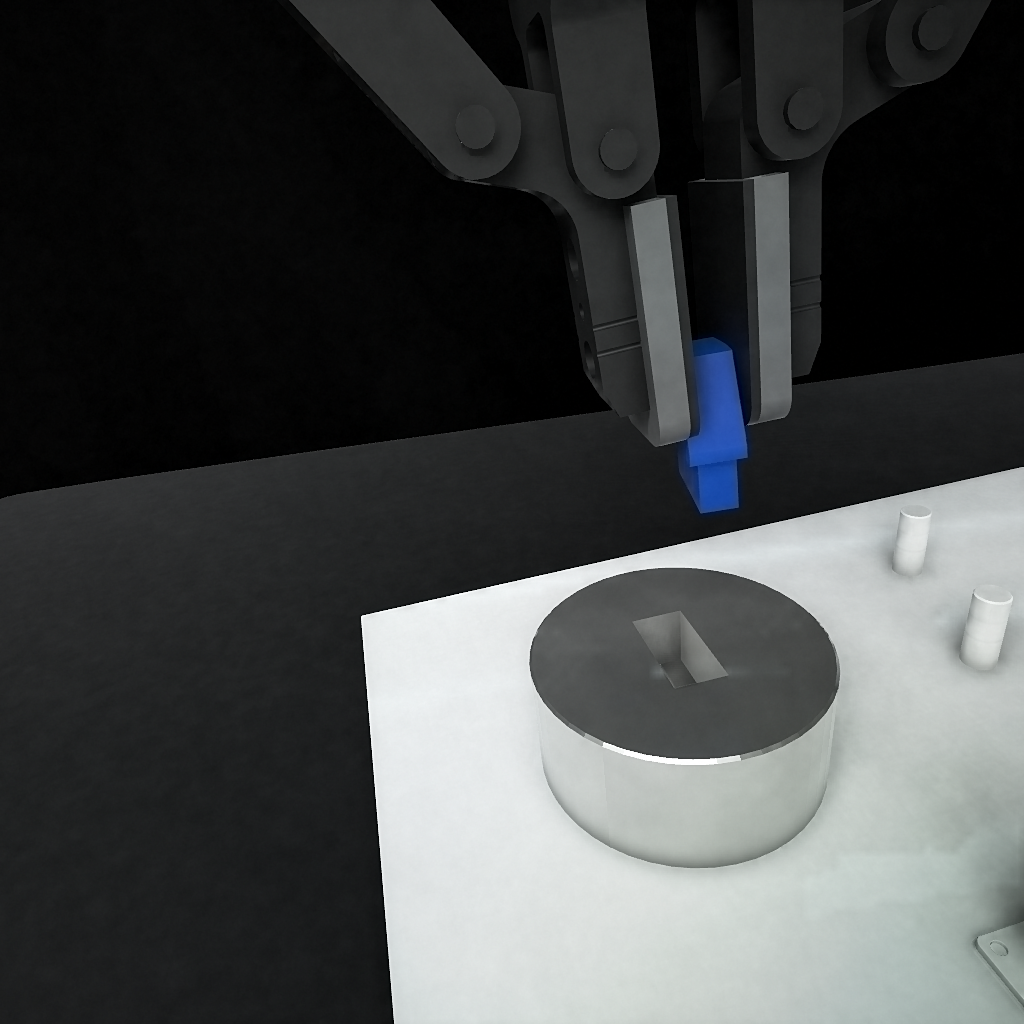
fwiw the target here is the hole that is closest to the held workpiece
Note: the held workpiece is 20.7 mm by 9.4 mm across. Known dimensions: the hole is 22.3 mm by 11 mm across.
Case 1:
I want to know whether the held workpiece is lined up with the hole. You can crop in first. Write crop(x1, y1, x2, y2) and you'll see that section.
crop(490, 260, 960, 730)
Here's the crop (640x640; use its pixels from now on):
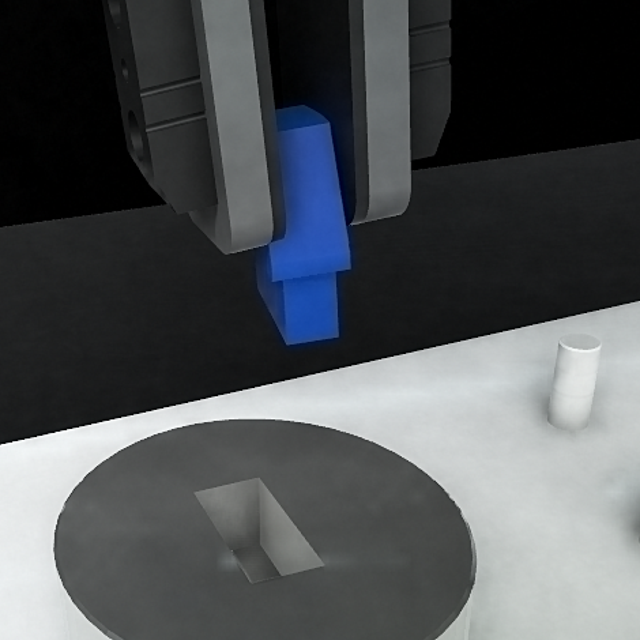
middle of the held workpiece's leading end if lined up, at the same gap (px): (253, 318)
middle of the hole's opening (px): (255, 526)

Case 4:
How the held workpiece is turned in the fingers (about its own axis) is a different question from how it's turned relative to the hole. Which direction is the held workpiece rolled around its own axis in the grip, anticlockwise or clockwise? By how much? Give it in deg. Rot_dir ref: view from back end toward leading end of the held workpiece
clockwise, 8 deg
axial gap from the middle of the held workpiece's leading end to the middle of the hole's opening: 34.8 mm

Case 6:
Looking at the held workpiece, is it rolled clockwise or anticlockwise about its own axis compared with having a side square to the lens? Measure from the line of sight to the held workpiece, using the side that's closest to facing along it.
anticlockwise
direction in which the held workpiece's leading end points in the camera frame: [0.18, 0.88, 0.44]

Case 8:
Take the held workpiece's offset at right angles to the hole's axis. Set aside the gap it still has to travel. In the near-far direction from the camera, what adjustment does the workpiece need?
Move it nearer the camera.
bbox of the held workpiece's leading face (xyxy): [257, 280, 339, 345]

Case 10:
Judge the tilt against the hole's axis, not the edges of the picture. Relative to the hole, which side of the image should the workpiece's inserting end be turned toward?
Left

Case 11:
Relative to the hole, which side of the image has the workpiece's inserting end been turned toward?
Right
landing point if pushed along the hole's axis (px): (293, 519)
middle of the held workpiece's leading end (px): (295, 310)

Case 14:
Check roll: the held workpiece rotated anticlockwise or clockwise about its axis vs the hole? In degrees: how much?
clockwise, 12 deg

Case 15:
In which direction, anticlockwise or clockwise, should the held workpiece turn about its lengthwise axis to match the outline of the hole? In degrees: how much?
anticlockwise, 12 deg
